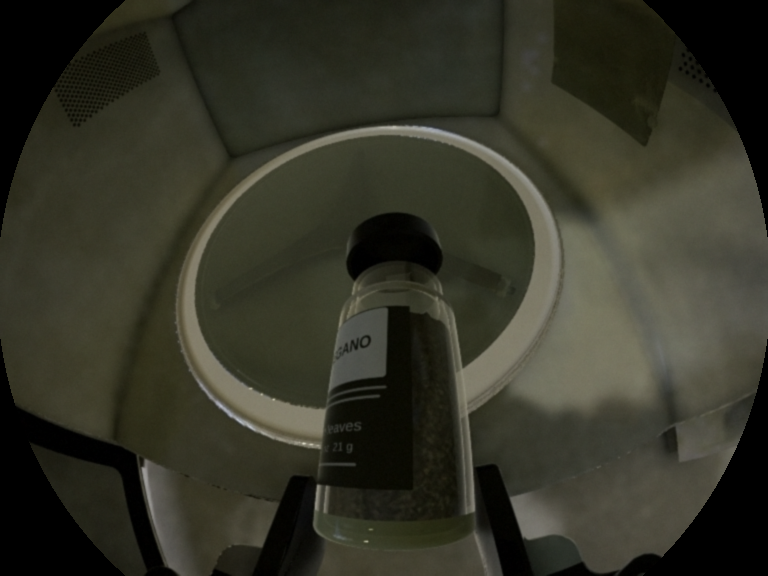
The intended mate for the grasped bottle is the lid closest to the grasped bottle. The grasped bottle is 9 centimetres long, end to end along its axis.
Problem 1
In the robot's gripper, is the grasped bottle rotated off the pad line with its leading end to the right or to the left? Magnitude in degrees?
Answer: 4° right
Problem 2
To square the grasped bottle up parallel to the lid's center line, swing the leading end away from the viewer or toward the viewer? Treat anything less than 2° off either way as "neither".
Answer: Toward
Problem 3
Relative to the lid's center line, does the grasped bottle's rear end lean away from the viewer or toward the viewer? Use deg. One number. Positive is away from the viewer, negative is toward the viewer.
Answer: -9
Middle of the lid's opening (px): (395, 265)
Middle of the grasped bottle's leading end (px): (397, 294)
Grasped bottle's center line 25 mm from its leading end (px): (397, 345)
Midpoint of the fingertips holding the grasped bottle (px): (395, 487)
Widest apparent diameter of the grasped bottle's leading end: 89 px
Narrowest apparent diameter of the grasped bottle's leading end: 60 px
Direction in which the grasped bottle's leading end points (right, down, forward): [0.03, -0.72, 0.69]
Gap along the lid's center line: 16.5 mm
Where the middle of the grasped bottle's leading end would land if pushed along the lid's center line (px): (394, 265)
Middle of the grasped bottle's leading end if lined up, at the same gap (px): (398, 295)
